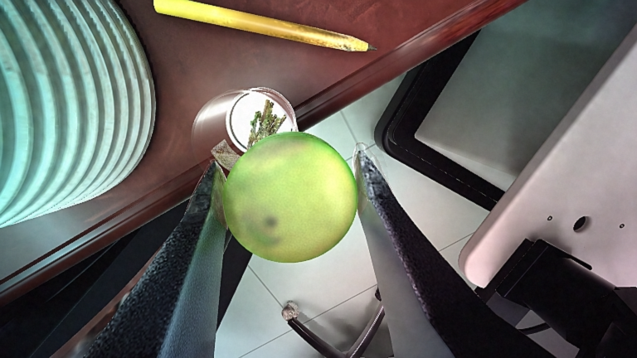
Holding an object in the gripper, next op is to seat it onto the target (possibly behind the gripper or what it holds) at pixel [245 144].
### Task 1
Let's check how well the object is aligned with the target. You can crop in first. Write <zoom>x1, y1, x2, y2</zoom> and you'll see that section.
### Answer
<zoom>100, 0, 440, 340</zoom>
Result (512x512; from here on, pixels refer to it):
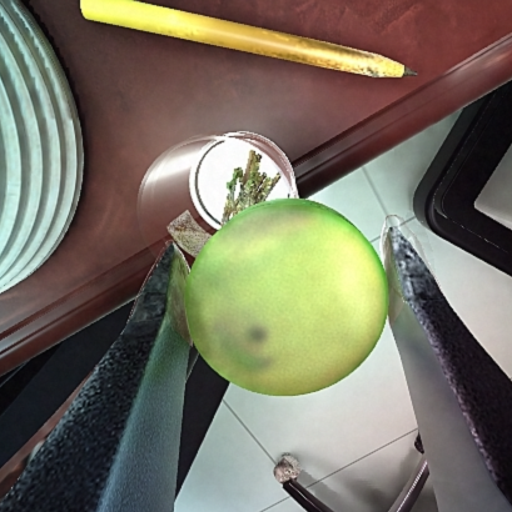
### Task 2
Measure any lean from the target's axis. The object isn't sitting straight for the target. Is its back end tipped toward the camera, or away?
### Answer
Toward
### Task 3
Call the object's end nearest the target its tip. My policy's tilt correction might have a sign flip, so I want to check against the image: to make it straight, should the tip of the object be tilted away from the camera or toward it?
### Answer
The tip should be tilted toward the camera.
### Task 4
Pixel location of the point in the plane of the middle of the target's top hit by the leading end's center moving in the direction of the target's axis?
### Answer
[288, 273]
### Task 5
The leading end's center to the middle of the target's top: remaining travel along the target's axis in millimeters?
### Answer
Hard to tell from nearly end-on: about 6 to 19 mm. A side view would settle it.
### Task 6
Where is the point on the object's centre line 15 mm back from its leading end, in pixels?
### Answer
[291, 304]
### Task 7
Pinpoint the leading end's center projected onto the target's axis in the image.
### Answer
[213, 225]
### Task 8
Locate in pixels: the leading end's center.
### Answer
[289, 286]
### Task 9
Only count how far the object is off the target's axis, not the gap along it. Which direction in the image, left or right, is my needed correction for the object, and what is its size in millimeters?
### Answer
Left, 23.2 mm
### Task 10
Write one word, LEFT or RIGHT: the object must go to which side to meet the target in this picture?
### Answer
LEFT
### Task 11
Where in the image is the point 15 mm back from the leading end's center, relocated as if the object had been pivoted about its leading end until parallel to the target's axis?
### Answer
[291, 307]
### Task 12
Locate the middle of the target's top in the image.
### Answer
[219, 217]
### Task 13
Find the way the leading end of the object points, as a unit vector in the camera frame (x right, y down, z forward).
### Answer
[-0.12, -0.26, 0.96]
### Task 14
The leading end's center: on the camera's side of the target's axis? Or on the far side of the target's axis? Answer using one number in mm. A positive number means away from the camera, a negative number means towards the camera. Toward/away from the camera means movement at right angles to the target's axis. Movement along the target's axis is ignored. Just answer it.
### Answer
13.1
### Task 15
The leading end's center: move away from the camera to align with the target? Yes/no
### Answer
No
